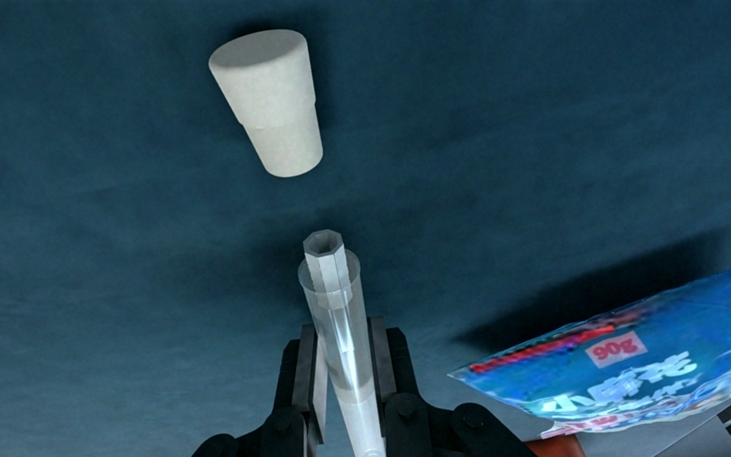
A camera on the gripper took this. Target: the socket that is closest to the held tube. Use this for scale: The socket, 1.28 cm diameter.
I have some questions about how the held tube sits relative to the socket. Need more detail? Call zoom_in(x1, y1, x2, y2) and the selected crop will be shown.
zoom_in(200, 120, 450, 370)
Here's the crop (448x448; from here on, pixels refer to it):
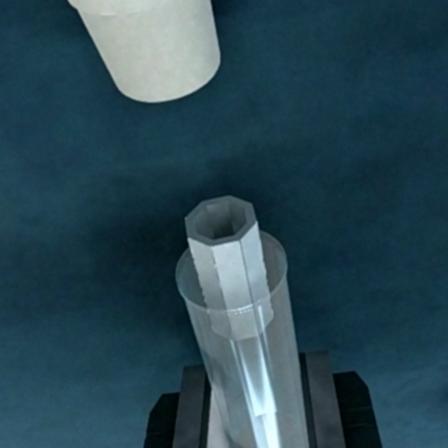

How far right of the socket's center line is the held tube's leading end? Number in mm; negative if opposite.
0.1

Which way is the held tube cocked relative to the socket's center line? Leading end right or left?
Right

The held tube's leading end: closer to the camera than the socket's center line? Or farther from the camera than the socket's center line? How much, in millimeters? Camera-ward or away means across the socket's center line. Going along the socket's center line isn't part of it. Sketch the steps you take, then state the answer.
Leading end at x=220, y=220, socket at x=169, y=70
Gap along the axis ≈ 28.3 mm
Pushed straight in, it lands at x=173, y=81
Its miss has a component of 10.9 px closer to the camera
Scale that way ≈ 4.09 px/mm
Offset = 10.9 / 4.09 = 2.7 mm
Answer: Closer, 2.7 mm

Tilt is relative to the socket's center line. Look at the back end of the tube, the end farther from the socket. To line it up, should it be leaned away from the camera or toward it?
Away

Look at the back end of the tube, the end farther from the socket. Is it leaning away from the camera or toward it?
Toward it
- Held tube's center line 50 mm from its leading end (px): x=258, y=391
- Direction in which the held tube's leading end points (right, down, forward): [-0.09, -0.75, -0.65]
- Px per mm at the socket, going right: 7.3
